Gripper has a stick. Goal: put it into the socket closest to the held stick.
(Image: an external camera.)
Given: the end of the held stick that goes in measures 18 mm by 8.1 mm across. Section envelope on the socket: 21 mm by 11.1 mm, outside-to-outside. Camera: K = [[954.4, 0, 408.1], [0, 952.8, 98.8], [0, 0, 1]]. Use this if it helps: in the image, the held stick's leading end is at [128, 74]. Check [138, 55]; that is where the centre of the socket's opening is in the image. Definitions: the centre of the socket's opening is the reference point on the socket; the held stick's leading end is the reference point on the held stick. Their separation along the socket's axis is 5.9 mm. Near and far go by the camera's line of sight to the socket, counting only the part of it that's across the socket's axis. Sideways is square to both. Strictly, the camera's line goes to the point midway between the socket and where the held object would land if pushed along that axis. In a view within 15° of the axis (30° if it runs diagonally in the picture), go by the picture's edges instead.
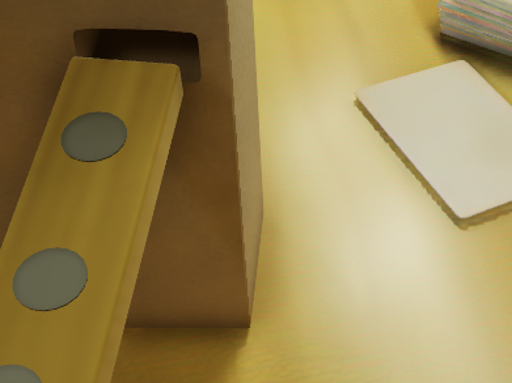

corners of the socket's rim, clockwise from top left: [71, 27], [197, 31], [202, 82], [81, 79]
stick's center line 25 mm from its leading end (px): [91, 194]
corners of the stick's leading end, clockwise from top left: [70, 54], [180, 62], [184, 93], [79, 85]
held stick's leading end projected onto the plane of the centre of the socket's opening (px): [135, 53]
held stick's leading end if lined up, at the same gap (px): [131, 76]
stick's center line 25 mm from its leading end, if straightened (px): [96, 175]
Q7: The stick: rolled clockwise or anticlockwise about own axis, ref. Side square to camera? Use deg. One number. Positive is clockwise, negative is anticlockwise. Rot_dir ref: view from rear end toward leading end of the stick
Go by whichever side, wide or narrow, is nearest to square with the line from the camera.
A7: -19
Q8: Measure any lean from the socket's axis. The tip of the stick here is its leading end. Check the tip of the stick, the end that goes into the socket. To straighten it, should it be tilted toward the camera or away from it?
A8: Away from it
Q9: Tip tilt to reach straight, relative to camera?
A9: 11° away from the camera.
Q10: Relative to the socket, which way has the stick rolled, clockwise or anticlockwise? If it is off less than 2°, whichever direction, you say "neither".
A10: neither
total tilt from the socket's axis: 11°
